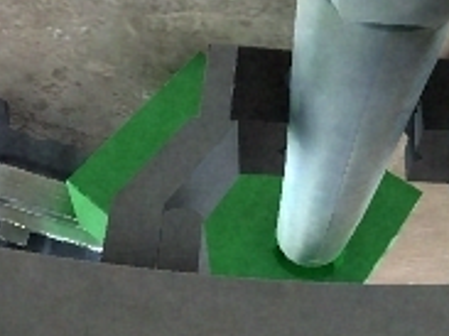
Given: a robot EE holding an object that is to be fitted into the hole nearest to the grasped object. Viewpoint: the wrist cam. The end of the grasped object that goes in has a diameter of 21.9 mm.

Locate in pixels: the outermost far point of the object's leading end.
(322, 201)
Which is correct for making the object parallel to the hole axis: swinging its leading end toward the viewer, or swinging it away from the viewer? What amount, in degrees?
Toward, 11°
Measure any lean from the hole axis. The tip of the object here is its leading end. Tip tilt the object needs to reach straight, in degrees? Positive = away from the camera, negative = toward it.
-11°
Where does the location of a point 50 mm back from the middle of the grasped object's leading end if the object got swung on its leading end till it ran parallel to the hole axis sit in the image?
(336, 156)
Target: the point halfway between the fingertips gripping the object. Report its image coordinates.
(350, 67)
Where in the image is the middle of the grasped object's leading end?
(311, 233)
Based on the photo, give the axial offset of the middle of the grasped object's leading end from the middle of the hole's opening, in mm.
6 mm
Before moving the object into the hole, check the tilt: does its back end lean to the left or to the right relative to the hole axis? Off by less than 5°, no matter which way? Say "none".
none
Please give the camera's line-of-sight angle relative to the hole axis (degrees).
23°
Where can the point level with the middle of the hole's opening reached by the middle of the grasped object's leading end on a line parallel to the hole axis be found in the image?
(309, 240)
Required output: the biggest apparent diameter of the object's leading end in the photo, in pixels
71 px
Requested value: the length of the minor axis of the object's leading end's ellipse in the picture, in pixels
66 px
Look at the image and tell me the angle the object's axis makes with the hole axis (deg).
11°
